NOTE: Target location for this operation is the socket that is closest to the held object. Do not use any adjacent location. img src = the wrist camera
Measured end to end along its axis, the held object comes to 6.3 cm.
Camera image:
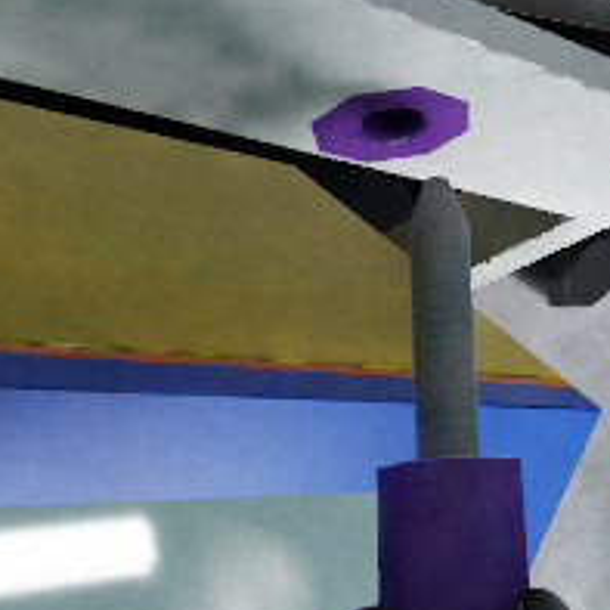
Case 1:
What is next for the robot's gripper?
Swing the held object's tail end 6° right and 2° toward the camera, pivoting on its leading end. Move the held object 4 mm left and 4 mm away from the camera. Then slide it straight in.

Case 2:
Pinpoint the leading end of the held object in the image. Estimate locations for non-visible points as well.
(436,179)

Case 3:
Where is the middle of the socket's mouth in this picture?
(392,126)

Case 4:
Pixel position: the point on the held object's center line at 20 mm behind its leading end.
(445,375)

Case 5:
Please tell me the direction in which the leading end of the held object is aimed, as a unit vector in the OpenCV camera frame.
[-0.07, -0.91, 0.41]

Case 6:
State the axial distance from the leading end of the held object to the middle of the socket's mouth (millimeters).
9

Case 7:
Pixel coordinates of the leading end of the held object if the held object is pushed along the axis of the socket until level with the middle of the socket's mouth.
(425,105)
